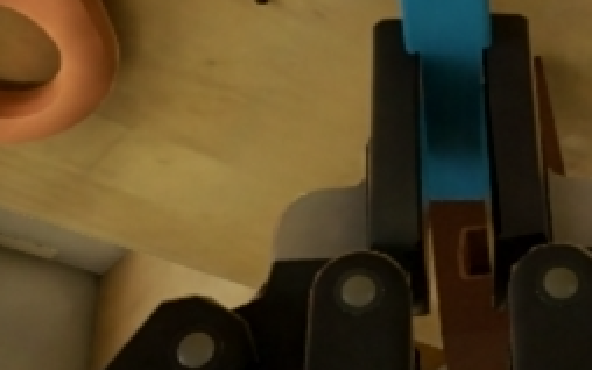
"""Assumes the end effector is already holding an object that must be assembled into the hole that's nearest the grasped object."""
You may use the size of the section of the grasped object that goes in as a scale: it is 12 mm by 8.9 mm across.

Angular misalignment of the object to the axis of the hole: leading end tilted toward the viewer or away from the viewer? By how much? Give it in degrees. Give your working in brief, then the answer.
If it were straight, the object would be seen about 34° from end-on
It's seen about 36° from end-on
Its back end leans 36 - 34 = 2° away from the viewer, so its leading end points toward the viewer
Answer: toward, 2°
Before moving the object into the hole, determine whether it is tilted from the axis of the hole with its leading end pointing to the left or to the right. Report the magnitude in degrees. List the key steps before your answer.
Leading end at (460, 179)
30 mm back along its center line: (450, 57)
If it were straight, that would be at (445, 62)
The difference has a component of 5.5 px to the right
At about 6.94 px/mm, that's 5.5 / 6.94 = 0.8 mm
Its back end leans asin(0.8 / 30) = 2° that way, so its leading end points to the left
Answer: left, 2°
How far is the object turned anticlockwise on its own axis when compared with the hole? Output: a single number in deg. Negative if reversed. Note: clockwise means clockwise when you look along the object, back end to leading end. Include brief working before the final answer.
Across its leading end, its midline runs from (425, 180) to (494, 178)
Matched to the hole, that would run from (425, 183) to (494, 175)
So it's rolled about 6° clockwise
Answer: -6
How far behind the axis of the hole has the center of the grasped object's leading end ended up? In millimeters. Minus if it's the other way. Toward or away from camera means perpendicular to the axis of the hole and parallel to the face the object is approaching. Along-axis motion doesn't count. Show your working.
Leading end at (460, 179), hole at (496, 249)
Gap along the axis ≈ 27.6 mm
Pushed straight in, it lands at (470, 264)
Its miss has a component of 12.2 px toward the viewer
Scale that way ≈ 4.76 px/mm
Offset = 12.2 / 4.76 = 2.6 mm
Answer: -2.6
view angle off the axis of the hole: 31°
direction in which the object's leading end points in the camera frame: [0.08, 0.67, 0.74]
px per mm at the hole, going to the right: 5.4
